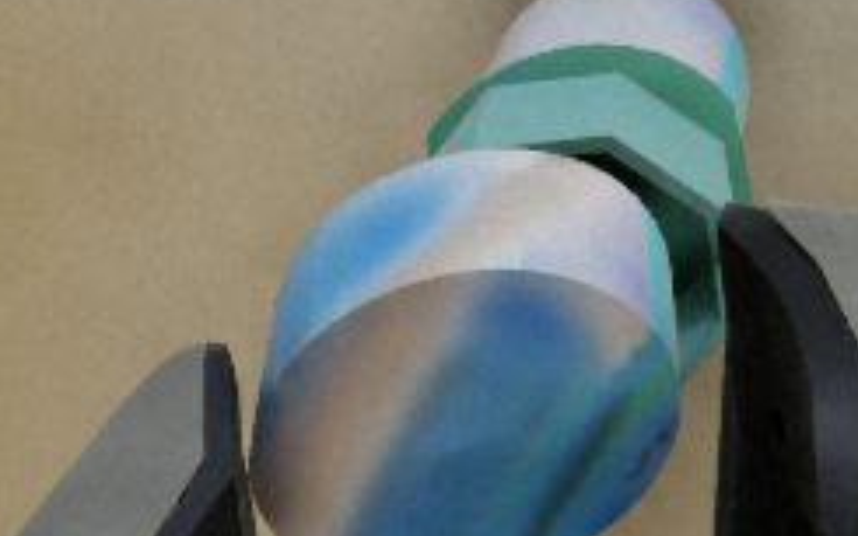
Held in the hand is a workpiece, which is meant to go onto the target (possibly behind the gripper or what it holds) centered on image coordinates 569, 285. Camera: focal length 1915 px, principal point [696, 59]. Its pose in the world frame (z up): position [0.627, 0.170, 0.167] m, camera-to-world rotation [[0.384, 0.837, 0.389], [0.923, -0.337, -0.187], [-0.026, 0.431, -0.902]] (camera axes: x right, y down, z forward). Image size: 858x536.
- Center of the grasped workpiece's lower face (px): [471, 309]
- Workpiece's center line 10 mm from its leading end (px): [473, 402]
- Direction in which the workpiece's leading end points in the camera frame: [-0.11, -0.58, 0.81]
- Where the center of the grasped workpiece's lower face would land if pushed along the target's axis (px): [479, 277]
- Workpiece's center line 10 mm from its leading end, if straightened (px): [453, 384]

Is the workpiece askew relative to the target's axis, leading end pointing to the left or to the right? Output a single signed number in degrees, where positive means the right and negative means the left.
-9.6

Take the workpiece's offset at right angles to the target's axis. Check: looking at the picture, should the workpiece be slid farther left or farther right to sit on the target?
Farther right

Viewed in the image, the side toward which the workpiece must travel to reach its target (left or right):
Right

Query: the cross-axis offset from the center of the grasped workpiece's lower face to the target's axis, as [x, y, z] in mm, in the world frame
[3.3, 6.4, 0.0]

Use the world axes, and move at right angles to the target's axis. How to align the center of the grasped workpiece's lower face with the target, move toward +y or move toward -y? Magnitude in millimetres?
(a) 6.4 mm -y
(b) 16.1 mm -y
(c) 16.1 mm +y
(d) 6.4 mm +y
d

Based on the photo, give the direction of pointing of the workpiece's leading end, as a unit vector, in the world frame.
[-0.21, -0.06, -0.98]

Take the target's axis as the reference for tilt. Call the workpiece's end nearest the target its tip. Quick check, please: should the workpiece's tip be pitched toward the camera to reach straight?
No

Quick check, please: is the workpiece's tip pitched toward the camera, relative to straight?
Yes

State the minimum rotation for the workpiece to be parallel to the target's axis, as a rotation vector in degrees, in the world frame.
[3, -12, 0]
